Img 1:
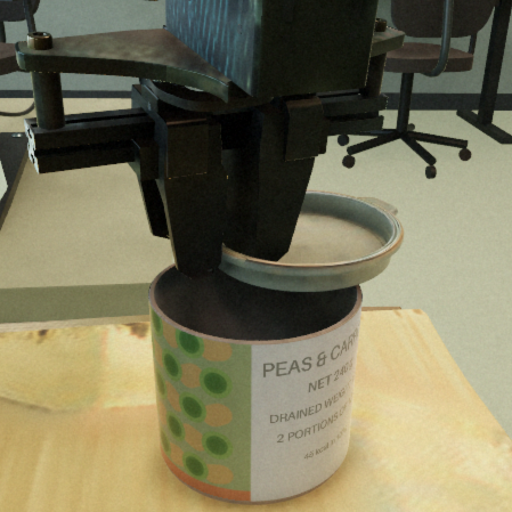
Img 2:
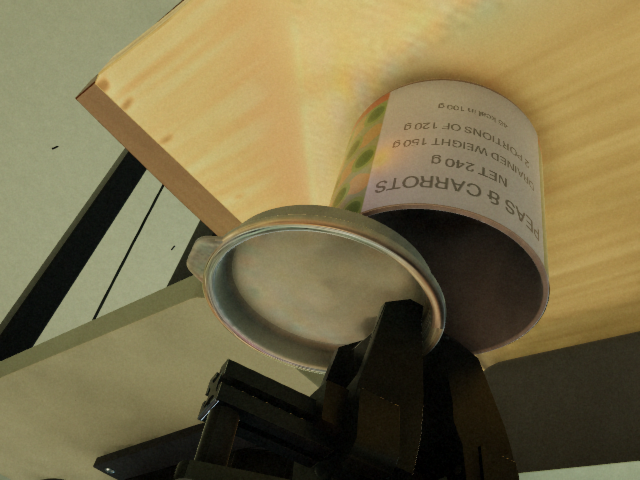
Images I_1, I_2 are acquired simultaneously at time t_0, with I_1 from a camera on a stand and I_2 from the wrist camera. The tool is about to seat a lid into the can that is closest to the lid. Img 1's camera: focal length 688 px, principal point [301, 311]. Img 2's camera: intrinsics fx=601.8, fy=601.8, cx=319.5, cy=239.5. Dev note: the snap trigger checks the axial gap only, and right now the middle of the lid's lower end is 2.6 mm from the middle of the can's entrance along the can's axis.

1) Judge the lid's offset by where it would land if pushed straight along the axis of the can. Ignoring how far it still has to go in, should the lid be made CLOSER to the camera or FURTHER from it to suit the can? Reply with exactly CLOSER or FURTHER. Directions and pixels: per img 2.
CLOSER

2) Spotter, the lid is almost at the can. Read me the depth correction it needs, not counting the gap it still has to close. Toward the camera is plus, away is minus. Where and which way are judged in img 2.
+2 mm

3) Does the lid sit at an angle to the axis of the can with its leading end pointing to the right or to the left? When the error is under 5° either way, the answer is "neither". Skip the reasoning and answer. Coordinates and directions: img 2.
neither
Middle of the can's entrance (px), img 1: [256, 288]
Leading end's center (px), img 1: [300, 250]
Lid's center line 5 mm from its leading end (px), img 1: [301, 235]
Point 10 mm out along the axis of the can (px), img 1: [256, 257]
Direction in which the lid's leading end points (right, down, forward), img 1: [-0.03, 0.87, 0.50]
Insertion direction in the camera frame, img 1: [-0.04, 0.88, 0.48]
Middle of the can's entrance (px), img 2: [425, 291]
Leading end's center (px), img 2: [326, 283]
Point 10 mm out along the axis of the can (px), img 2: [421, 320]
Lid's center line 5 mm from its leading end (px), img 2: [323, 297]
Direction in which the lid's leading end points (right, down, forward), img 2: [0.19, -0.71, 0.67]
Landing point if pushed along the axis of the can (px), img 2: [328, 275]
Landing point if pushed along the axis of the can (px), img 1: [300, 257]

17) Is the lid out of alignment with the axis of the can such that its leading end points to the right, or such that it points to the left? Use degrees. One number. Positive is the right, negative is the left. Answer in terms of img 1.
+1
